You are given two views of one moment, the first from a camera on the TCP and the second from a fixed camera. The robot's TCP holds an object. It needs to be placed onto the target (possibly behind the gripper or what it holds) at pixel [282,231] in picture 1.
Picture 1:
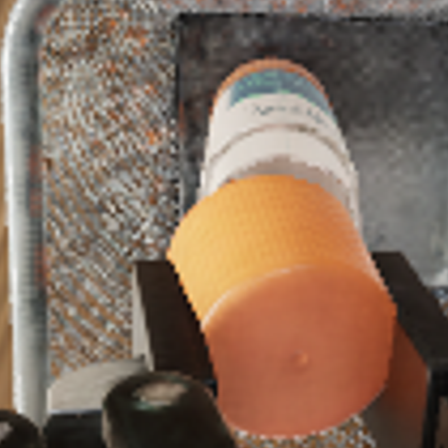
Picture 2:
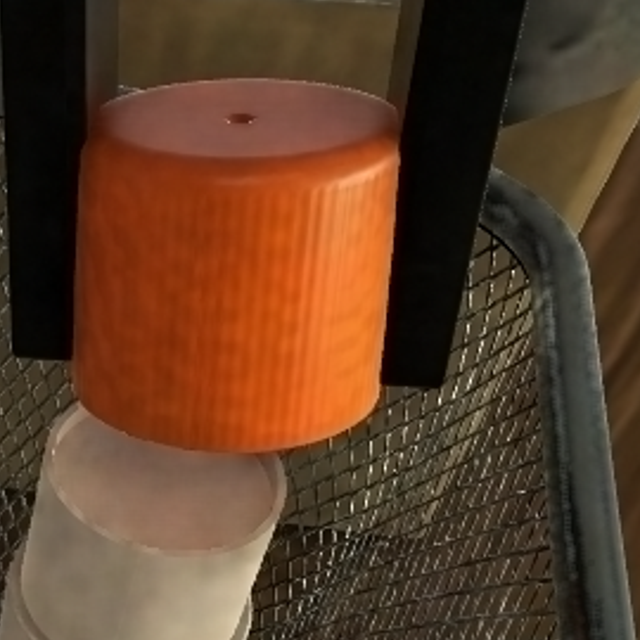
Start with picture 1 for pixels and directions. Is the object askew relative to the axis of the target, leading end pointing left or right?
left

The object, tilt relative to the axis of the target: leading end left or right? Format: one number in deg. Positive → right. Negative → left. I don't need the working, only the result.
-9

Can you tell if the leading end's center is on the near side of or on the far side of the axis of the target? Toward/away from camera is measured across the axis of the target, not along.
far side

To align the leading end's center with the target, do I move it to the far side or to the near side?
near side

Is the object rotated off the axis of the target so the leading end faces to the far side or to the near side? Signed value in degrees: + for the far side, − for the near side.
-15

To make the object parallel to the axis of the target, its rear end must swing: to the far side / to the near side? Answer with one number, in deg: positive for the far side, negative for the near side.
-15
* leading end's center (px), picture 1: [263, 261]
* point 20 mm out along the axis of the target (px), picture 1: [286, 270]
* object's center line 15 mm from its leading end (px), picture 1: [284, 318]
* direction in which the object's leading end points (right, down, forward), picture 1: [-0.08, -0.50, 0.86]
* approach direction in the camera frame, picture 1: [0.11, -0.28, 0.95]
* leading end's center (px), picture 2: [221, 382]
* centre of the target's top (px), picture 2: [165, 465]
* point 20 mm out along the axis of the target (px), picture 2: [210, 305]
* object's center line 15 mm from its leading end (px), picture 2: [233, 226]
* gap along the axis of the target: 10.6 mm
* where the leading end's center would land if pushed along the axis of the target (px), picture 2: [197, 461]
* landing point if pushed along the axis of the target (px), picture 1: [262, 241]
